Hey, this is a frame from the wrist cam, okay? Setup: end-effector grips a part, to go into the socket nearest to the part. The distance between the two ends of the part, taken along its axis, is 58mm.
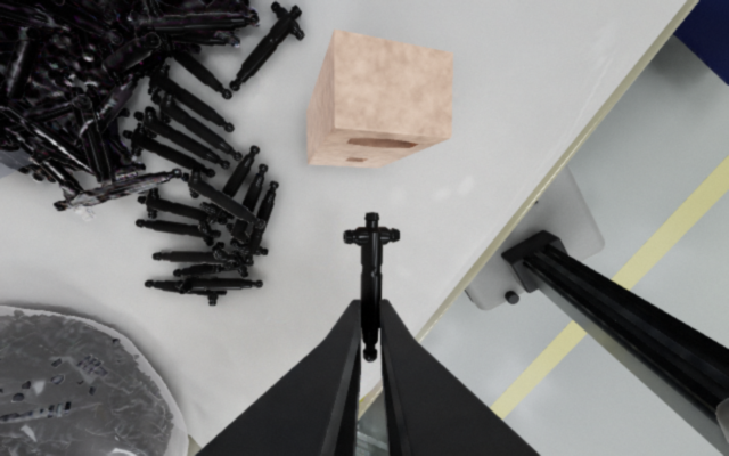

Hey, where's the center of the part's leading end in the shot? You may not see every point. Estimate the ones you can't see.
(372, 212)

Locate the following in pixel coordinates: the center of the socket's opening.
(382, 143)

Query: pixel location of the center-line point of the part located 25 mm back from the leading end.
(371, 278)

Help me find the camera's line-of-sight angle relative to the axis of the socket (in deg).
77

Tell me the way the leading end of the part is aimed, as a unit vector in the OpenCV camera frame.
[0.01, -0.99, -0.12]

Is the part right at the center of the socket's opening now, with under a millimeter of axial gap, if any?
No

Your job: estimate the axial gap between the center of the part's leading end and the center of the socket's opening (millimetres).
25.2

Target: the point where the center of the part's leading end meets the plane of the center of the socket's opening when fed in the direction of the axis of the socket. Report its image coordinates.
(372, 143)

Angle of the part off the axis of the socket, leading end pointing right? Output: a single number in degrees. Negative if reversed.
1

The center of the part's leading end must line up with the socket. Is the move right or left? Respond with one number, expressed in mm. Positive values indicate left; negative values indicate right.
-3.7

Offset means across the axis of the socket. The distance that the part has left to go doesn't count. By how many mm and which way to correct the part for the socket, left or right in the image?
3.7 mm right

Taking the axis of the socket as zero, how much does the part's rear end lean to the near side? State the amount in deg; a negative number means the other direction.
-4

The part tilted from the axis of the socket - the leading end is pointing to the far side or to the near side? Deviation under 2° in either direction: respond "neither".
Near side
